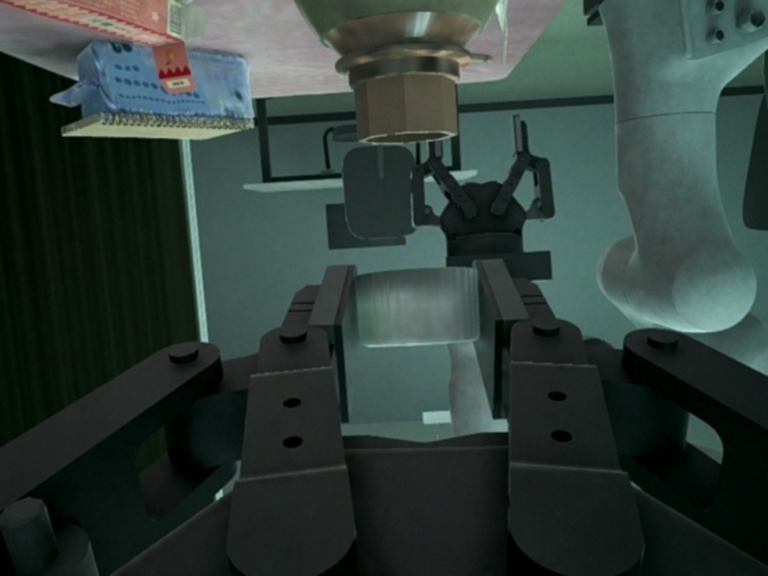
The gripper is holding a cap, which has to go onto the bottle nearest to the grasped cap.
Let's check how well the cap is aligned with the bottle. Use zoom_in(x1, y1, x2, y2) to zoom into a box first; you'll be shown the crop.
zoom_in(200, 70, 560, 430)
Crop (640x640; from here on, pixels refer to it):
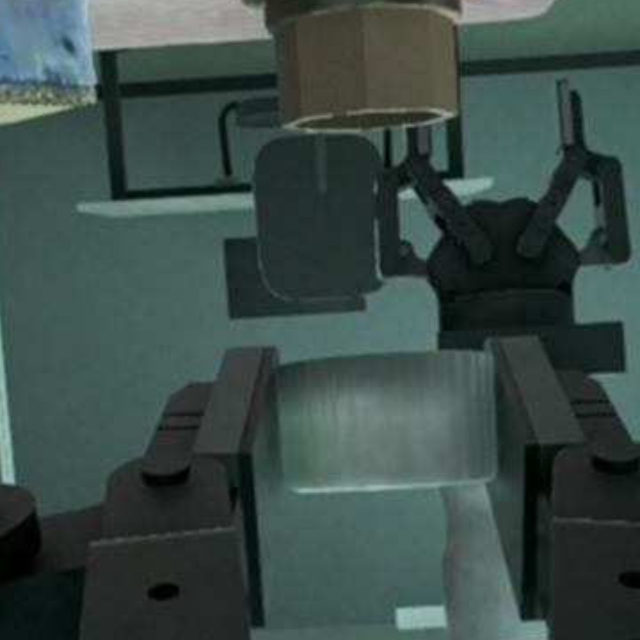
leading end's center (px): (384, 361)
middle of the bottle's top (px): (369, 121)
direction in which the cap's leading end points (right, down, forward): [-0.05, -1.00, 0.06]
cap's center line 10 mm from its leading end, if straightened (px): (388, 436)
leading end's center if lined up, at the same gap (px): (382, 358)
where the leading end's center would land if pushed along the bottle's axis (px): (370, 117)
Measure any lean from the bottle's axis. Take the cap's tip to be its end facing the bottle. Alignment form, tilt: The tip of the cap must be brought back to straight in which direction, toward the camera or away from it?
The tip must be brought back 10° toward the camera.
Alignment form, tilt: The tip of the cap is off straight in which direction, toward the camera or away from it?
The tip is off straight by 10° away from the camera.
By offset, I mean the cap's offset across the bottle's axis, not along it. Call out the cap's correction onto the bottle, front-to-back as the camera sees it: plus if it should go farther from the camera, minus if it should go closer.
+5 mm
